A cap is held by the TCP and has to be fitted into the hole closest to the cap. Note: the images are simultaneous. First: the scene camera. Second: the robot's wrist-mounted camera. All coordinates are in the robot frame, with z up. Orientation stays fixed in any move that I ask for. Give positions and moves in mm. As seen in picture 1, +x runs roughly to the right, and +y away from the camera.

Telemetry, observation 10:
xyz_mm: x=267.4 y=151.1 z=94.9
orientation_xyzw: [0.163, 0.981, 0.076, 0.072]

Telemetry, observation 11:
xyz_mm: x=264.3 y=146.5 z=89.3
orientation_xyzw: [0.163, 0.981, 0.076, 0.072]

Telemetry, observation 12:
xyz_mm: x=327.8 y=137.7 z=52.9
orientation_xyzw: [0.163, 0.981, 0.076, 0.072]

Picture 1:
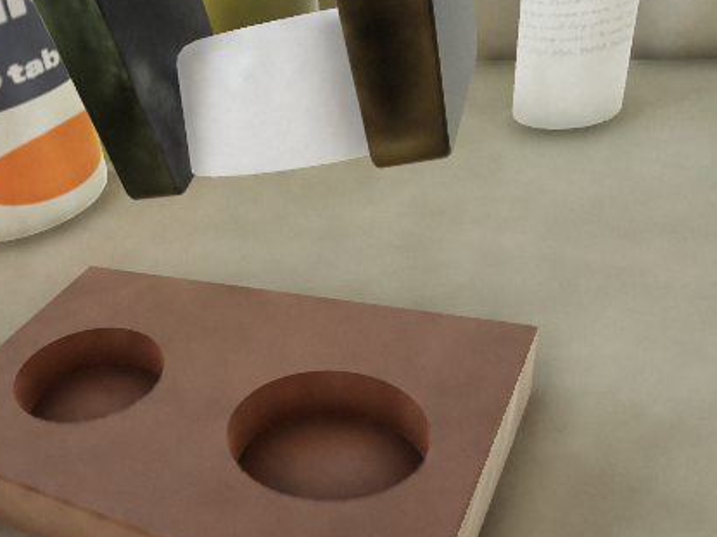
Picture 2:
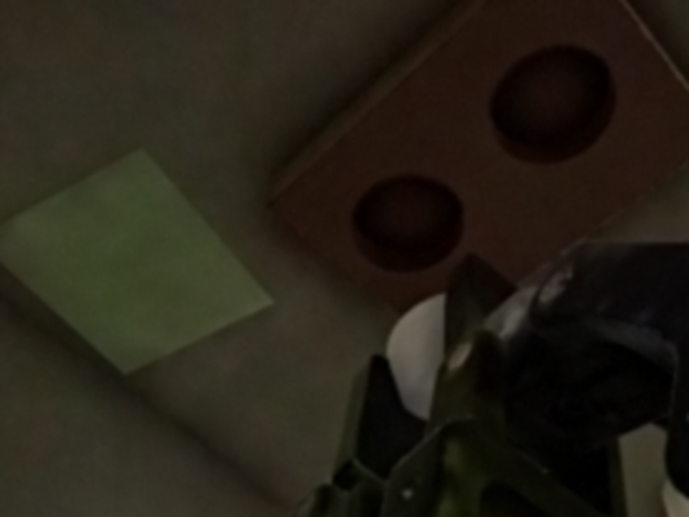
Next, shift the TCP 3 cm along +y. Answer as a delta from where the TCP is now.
x=0.0 y=30.0 z=0.0

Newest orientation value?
[0.163, 0.981, 0.076, 0.072]

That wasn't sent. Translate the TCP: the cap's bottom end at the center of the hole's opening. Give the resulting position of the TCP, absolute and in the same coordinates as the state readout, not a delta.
x=327.8 y=129.6 z=17.4
